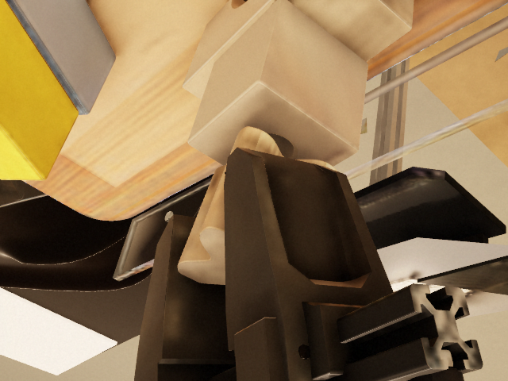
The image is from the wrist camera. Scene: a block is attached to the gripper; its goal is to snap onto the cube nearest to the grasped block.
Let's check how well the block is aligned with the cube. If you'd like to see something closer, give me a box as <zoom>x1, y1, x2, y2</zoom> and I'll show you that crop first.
<zoom>110, 10, 410, 310</zoom>
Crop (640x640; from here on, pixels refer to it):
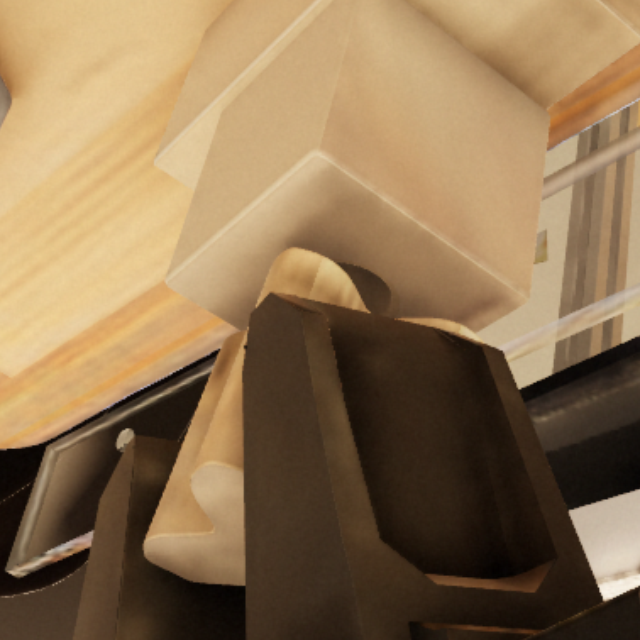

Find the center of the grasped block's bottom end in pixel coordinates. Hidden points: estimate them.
(347, 349)

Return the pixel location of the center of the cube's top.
(339, 294)

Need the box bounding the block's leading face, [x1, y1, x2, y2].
[213, 236, 497, 444]

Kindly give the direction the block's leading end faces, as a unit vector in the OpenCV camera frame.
[0.25, -0.76, 0.60]

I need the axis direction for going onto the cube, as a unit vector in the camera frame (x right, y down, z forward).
[0.20, -0.80, 0.57]

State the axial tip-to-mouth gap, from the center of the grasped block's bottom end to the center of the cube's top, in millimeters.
3.8

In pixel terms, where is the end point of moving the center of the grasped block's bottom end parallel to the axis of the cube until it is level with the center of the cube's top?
(353, 322)

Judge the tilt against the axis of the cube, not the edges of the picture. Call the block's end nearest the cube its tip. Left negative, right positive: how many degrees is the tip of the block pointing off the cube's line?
4°

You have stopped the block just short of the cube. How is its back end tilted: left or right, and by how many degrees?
Left, 4°

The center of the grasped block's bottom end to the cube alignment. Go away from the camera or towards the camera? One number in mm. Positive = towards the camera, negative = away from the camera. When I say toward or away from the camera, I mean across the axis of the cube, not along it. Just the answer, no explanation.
+4.4

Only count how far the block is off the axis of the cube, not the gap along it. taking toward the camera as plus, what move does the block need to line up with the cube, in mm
+4.4 mm

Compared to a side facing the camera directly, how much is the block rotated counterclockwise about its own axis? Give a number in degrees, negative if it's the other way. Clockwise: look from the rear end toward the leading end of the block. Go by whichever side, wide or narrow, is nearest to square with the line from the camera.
-13

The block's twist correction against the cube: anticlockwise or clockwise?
The twist correction is clockwise.

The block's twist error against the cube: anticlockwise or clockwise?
The twist error is anticlockwise.

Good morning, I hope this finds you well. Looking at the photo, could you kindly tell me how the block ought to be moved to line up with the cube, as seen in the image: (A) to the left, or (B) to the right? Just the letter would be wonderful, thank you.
A

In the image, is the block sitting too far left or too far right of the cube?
Right

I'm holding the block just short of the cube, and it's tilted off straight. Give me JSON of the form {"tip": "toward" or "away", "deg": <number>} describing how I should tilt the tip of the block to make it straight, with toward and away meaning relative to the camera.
{"tip": "toward", "deg": 2}

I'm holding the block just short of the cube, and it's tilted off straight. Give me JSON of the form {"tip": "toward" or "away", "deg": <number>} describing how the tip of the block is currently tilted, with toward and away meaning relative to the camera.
{"tip": "away", "deg": 2}
